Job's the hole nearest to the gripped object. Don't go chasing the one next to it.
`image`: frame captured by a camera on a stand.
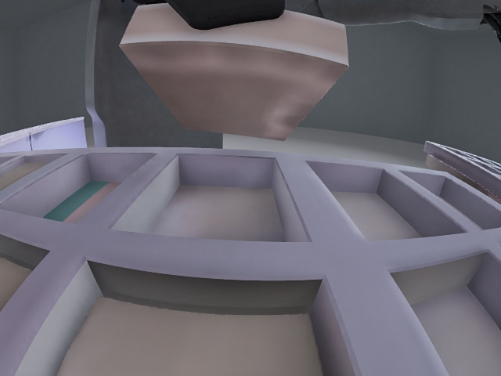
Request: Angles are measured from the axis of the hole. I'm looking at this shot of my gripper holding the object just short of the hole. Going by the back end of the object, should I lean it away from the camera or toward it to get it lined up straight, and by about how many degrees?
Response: Toward the camera, 25°
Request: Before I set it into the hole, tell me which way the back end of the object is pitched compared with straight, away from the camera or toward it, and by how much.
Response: Away from the camera by 25°
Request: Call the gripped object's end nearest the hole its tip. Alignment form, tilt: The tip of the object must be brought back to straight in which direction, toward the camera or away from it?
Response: The tip must be brought back 25° away from the camera.
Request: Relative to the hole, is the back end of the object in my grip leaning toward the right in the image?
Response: Yes
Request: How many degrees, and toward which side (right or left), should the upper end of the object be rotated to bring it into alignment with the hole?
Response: 6° to the left
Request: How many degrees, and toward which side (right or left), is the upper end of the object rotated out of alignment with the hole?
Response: 6° to the right
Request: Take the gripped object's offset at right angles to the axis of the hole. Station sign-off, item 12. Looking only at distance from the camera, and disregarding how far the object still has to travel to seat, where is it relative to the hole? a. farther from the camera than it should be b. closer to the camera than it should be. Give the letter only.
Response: b
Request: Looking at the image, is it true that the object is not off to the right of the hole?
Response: No
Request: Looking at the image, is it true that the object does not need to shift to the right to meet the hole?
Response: Yes
